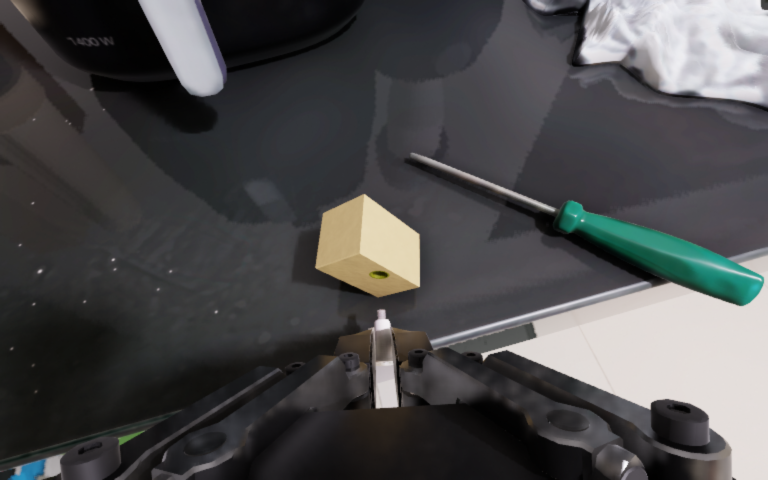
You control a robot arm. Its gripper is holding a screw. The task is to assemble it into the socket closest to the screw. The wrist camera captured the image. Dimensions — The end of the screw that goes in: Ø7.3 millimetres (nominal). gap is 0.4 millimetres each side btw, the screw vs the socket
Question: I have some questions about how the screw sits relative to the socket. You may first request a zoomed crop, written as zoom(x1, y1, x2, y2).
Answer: zoom(320, 250, 470, 400)
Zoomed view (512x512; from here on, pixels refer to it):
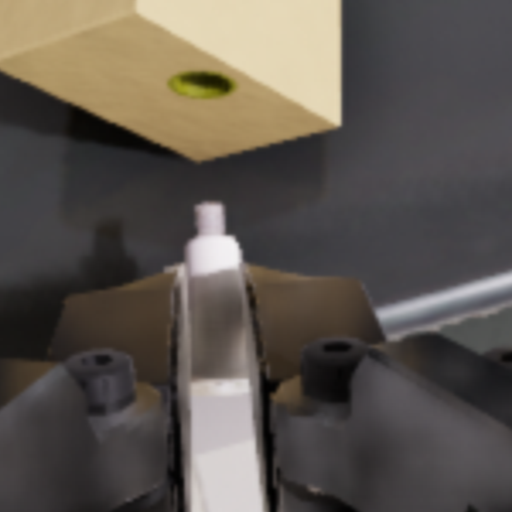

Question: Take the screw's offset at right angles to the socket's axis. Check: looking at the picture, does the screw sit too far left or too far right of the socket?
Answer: Too far right

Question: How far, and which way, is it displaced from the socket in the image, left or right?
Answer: 1.6 mm right

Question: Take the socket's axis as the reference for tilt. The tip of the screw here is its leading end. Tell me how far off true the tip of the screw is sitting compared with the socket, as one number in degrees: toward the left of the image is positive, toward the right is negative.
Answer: 5°

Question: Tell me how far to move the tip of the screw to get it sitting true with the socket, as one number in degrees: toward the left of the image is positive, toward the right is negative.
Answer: -5°

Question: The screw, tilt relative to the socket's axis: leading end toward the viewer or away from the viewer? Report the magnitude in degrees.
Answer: 0°

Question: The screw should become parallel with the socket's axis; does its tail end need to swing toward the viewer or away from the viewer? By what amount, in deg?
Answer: 0°

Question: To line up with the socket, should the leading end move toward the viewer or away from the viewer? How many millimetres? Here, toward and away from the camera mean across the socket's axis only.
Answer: 2.4 mm toward
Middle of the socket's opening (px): (202, 85)
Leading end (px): (209, 205)
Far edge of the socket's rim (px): (202, 96)
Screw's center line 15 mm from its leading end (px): (215, 319)
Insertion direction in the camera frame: [0.04, -0.87, 0.49]
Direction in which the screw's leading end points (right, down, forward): [-0.06, -0.87, 0.49]
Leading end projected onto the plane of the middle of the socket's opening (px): (213, 92)
